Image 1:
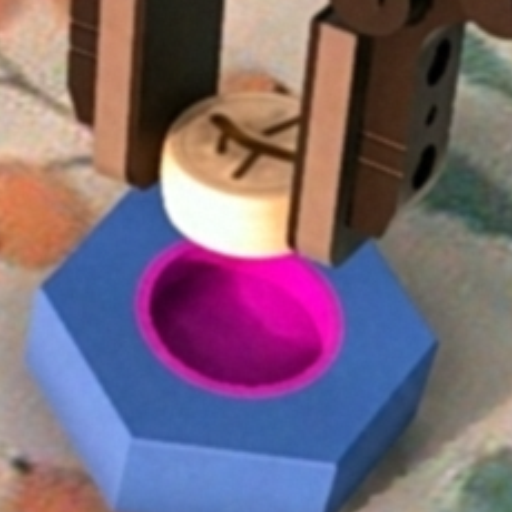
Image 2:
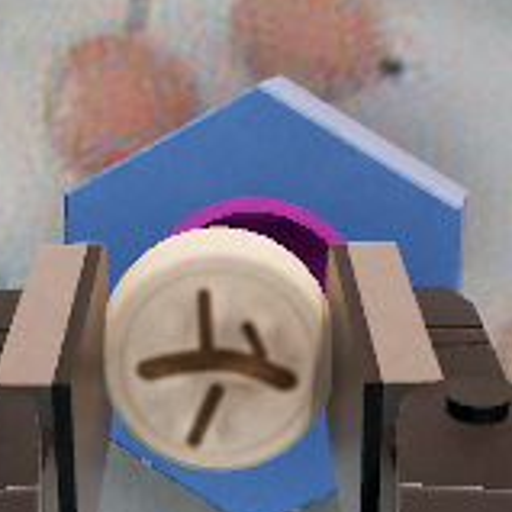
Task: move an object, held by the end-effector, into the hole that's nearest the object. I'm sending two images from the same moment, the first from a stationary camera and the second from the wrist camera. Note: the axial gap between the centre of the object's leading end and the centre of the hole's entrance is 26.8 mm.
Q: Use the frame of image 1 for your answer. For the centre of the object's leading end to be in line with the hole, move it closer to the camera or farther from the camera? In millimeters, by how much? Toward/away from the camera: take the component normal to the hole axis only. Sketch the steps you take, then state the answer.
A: Image 1: leading end at (253, 202), hole at (240, 313)
Image 2: leading end at (218, 334), hole at (255, 314)
Let g be the gap along the axis, d the offset away from image 1's camera, and s the offset to the right in image 1
s ≈ -1.9 mm
In image 1 it looks 15.1 mm out along the axis: 0.65 g + 0.76 d = 15.1
In image 2 it looks -1.7 mm across the axis (right is positive): 0.86 d - 0.5 s = -1.7
Solving: g = 26.8 mm, d = -3.1 mm
Final answer: farther, 3.1 mm
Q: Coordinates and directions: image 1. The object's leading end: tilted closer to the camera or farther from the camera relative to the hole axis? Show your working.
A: If it were straight, the object would be seen about 42° from end-on
It's seen about 51° from end-on
Its tail end leans 51 - 42 = 9° farther from the camera, so its leading end points closer to the camera
Final answer: closer
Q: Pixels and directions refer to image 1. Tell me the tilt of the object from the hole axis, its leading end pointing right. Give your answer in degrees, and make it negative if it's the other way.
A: 9
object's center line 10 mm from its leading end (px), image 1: (256, 144)
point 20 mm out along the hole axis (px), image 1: (262, 222)
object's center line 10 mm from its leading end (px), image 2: (217, 363)
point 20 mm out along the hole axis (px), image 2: (224, 350)
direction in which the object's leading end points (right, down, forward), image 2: [0.01, -0.25, 0.97]
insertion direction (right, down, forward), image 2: [0.21, -0.17, 0.96]
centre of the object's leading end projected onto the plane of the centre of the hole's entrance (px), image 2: (260, 287)
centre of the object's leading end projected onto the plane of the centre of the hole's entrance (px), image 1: (223, 326)
